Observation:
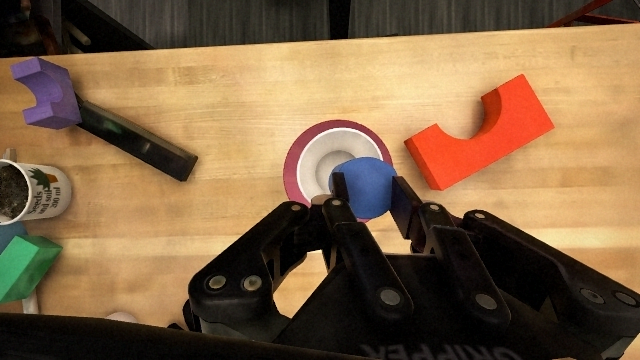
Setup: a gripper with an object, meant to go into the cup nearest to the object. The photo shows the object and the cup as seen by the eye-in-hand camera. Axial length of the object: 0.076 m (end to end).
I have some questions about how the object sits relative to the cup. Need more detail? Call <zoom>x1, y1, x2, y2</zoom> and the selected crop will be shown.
<zoom>240, 90, 440, 290</zoom>
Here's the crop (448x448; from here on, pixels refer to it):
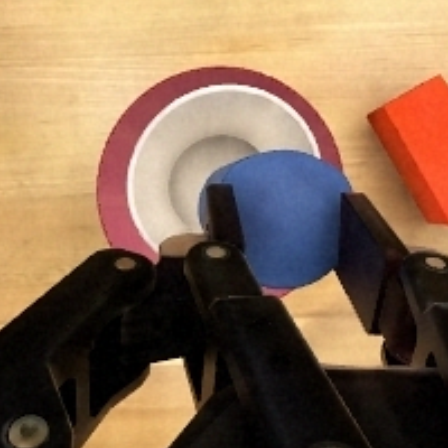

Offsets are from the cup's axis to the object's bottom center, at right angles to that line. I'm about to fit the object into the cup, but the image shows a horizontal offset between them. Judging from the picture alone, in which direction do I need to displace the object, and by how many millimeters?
Left, 9.6 mm.

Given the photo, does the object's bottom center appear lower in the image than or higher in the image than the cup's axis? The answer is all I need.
Lower

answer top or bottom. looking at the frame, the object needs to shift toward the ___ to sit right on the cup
top

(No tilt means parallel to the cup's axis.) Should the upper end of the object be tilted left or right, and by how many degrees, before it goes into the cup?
Left, 5 degrees

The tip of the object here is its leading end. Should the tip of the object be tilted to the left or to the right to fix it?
The tip should be tilted to the right.

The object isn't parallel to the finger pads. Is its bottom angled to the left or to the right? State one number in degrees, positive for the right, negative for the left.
0

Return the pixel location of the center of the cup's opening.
(223, 180)

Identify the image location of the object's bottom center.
(247, 208)

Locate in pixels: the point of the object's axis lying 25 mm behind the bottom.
(258, 211)

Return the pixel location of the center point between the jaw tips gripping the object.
(280, 217)

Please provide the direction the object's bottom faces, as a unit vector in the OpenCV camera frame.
[-0.04, -0.03, 1.00]

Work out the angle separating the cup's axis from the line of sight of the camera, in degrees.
3°

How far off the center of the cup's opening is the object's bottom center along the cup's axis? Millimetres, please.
Unclear from nearly end-on: about 0 to 9 mm. A side view would settle it.

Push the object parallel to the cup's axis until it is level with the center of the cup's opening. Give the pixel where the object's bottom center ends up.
(247, 208)

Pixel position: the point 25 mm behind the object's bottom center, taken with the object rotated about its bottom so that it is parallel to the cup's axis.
(252, 209)

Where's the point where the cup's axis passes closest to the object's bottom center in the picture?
(223, 180)
